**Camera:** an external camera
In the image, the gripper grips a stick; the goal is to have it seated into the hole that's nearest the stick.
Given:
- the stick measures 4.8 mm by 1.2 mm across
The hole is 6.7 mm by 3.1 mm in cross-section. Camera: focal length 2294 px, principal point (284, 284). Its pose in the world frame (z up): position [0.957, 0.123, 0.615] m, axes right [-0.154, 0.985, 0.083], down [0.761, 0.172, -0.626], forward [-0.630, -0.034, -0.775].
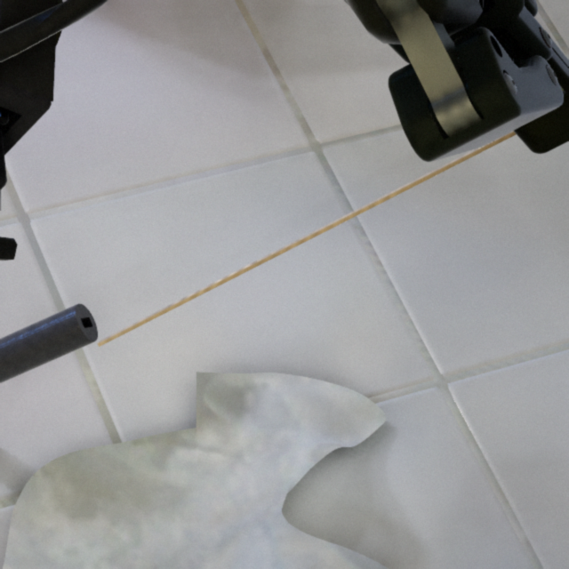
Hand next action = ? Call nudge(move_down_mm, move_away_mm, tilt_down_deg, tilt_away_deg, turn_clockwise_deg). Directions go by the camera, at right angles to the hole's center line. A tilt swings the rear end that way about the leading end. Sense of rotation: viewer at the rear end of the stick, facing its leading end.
nudge(-7.4, 3.1, 3, 2, 13)

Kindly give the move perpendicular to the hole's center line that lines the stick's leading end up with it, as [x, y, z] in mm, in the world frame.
[-6.9, -3.4, 2.1]

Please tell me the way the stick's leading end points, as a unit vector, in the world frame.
[0.24, -0.77, -0.60]

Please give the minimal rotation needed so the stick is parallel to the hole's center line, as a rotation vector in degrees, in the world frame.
[-3, 0, -1]

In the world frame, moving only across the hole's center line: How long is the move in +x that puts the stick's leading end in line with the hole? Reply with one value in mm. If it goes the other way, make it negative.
-6.9

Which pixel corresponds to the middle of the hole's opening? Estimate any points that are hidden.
(86, 322)

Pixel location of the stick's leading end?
(100, 343)

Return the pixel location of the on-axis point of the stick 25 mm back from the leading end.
(168, 308)

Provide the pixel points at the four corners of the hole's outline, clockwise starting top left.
(80, 318), (89, 317), (93, 326), (84, 328)

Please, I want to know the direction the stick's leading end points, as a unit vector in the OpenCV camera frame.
[-0.84, 0.42, 0.34]

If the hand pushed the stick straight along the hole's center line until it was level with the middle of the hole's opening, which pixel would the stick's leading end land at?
(93, 346)
